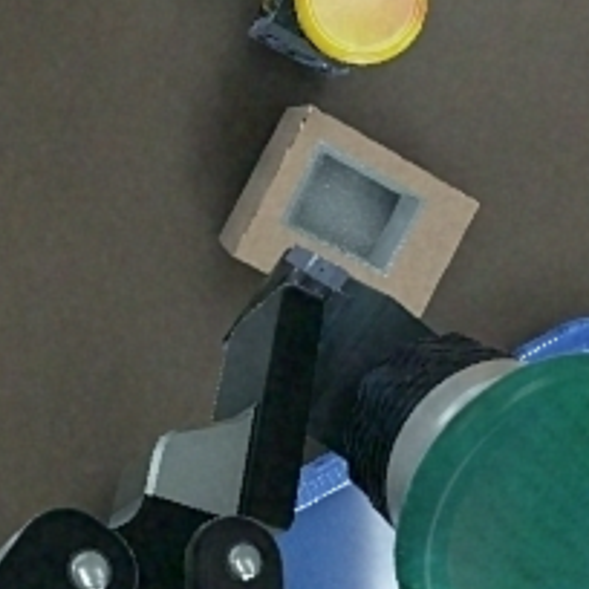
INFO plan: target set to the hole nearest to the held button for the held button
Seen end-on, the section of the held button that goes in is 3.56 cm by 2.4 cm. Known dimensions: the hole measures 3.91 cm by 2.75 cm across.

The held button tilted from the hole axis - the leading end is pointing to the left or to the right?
Left
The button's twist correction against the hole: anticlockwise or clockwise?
The twist correction is anticlockwise.
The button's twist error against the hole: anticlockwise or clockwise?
The twist error is clockwise.
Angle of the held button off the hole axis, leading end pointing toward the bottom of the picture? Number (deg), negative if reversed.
-1
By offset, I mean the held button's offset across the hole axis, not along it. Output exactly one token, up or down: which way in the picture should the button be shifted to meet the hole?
up
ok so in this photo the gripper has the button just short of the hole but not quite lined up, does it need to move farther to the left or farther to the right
farther to the right
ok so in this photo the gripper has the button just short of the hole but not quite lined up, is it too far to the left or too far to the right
too far to the left
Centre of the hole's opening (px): (353, 210)
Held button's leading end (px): (320, 342)
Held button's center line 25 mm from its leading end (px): (369, 382)
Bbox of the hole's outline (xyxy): [283, 146, 420, 272]
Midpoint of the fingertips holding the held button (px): (380, 357)
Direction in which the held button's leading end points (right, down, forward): [-0.43, -0.25, 0.87]
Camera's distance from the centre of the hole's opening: 25.7 cm
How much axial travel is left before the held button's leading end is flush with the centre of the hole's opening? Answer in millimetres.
Unclear from this far: about 81 to 107 mm. A closer look would settle it.
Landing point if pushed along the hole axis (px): (242, 255)
